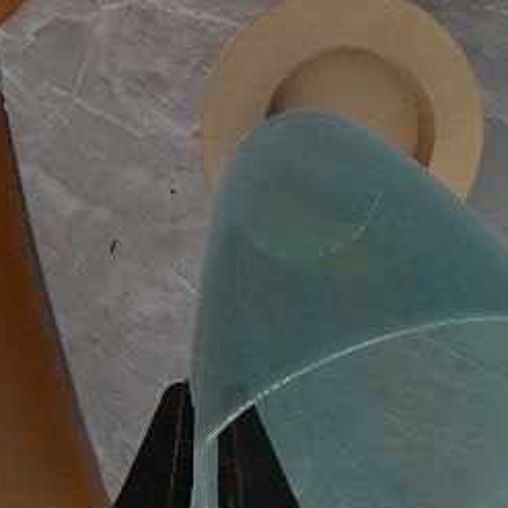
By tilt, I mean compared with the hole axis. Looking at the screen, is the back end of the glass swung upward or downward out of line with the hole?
downward
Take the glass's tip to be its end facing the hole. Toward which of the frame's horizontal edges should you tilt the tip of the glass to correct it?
Toward the bottom edge
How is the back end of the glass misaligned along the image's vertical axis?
Tilted down
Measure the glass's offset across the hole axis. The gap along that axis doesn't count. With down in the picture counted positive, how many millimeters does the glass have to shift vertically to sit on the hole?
-15.7 mm
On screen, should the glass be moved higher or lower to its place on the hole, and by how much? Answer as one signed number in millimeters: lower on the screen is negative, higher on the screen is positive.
+15.7 mm
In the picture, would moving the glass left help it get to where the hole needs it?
No
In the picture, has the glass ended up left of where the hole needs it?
Yes
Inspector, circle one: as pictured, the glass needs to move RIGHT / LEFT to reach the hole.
Right
